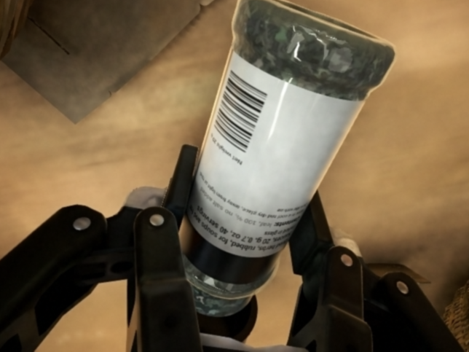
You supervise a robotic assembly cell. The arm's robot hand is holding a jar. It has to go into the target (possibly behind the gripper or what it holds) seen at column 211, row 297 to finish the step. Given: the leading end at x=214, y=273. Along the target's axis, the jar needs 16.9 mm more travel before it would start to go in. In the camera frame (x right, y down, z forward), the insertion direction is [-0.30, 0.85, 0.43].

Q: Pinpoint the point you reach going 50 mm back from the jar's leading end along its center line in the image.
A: x=246, y=196

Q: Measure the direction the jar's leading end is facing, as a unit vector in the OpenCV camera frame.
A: [-0.31, 0.83, 0.47]

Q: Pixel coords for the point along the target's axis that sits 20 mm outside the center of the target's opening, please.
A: x=221, y=271

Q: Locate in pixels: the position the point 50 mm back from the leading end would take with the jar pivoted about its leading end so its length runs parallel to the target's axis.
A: x=244, y=192

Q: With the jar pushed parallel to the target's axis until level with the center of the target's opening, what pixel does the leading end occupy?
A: x=206, y=295

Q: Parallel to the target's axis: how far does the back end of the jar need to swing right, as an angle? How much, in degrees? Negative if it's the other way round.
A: -1

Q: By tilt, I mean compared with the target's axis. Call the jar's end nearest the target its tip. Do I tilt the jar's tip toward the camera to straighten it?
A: Yes.

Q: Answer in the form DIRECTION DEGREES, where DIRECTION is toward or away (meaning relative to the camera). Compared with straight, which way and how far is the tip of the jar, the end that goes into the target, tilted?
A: away 2
